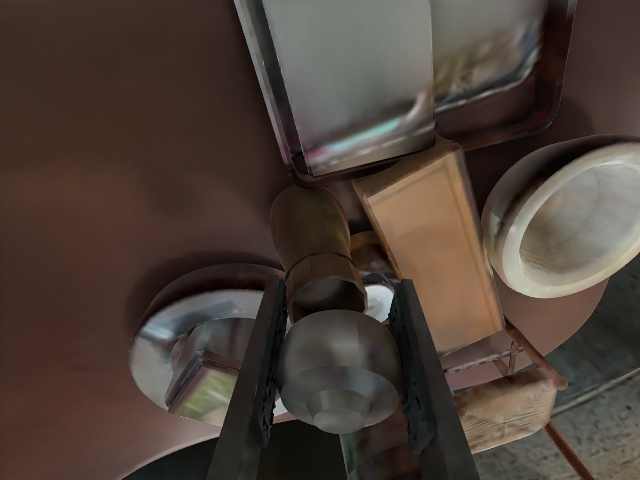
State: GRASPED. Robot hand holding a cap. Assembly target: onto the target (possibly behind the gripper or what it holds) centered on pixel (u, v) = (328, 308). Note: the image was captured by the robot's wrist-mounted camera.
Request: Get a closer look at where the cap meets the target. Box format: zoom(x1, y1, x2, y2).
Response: zoom(220, 220, 460, 460)
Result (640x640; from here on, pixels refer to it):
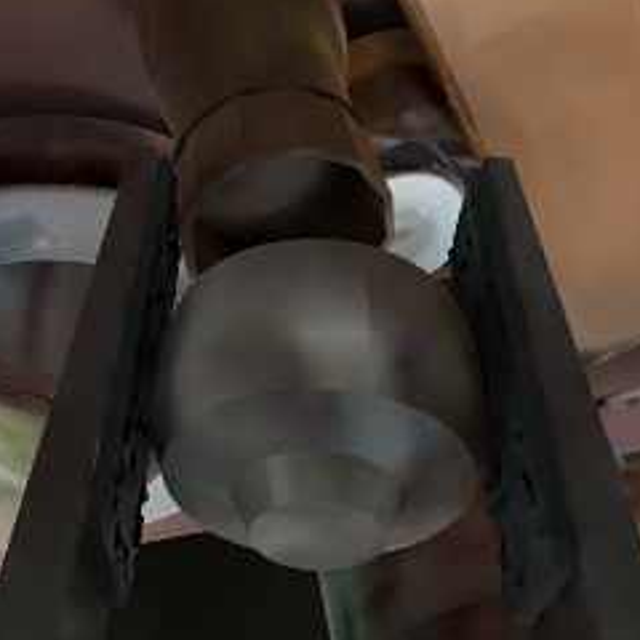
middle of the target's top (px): x=289, y=236
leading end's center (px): x=316, y=340
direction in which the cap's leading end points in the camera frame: [0.05, -0.55, 0.83]
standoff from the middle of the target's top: 24.1 mm
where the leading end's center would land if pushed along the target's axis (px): x=288, y=223
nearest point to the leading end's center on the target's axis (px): x=317, y=354
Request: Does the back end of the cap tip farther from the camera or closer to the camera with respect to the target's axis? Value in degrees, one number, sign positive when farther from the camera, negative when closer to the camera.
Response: 1
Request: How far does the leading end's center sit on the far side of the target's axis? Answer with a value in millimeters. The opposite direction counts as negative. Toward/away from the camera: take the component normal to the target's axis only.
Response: -2.9
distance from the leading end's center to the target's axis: 2.9 mm
